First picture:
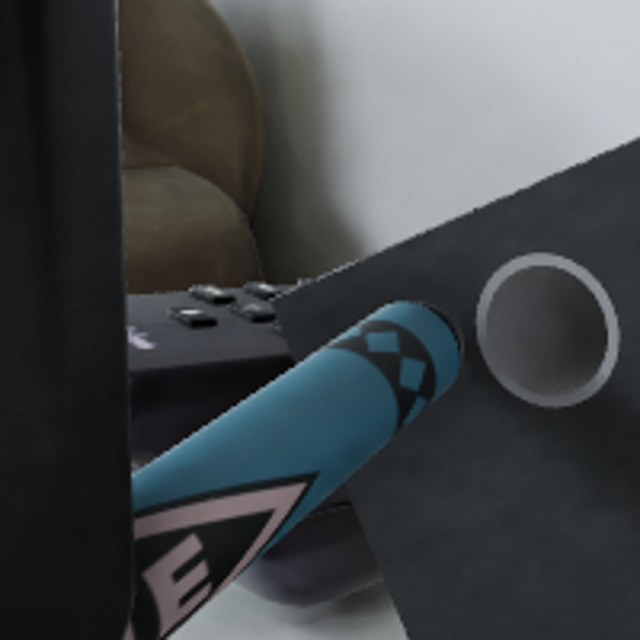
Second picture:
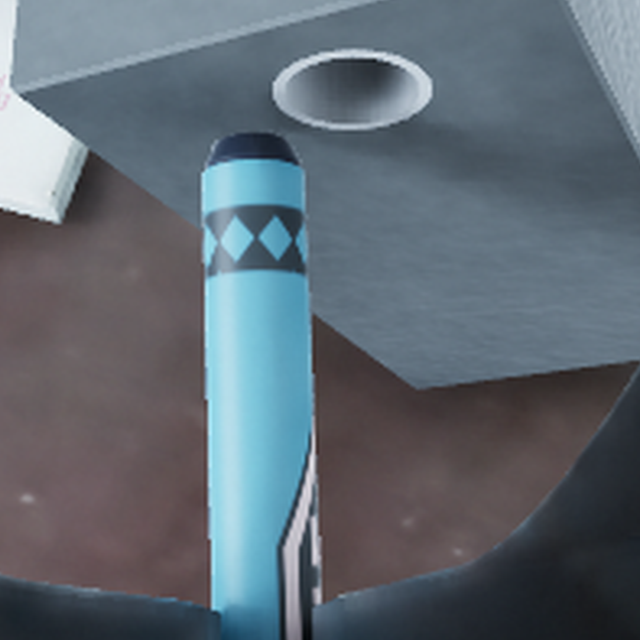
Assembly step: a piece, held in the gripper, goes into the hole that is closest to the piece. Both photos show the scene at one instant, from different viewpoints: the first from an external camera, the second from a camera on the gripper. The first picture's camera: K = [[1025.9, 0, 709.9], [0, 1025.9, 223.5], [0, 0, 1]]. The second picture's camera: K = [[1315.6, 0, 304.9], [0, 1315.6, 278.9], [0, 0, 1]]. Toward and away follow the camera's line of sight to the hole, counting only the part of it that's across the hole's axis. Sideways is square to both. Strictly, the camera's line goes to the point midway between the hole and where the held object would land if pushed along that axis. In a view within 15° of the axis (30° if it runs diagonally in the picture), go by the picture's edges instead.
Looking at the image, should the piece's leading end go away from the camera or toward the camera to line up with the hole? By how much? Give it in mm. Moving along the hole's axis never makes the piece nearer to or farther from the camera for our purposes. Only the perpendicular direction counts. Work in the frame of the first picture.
Toward, 7.1 mm
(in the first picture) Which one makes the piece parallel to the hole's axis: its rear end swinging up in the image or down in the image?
Up
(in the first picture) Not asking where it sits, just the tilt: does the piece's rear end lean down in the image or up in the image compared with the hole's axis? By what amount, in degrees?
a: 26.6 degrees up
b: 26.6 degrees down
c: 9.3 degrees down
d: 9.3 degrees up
c
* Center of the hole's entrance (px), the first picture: (546, 331)
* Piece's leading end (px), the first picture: (433, 335)
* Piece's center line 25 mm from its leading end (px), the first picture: (208, 509)
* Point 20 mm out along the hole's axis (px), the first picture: (401, 406)
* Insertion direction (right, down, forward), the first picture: [0.30, -0.14, 0.94]
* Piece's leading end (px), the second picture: (251, 137)
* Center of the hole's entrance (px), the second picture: (352, 92)
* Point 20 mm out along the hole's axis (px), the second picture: (356, 329)
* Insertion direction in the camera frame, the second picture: [0.00, -0.93, 0.36]
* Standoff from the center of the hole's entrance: 3.9 mm
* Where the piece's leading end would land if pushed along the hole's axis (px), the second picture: (252, 94)
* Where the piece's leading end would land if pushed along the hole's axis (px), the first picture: (459, 324)
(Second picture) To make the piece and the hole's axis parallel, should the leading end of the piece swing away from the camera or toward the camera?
Away
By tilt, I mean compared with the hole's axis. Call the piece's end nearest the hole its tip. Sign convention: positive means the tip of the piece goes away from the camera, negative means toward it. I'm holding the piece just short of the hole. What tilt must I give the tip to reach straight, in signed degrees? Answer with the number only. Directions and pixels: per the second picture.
9.4
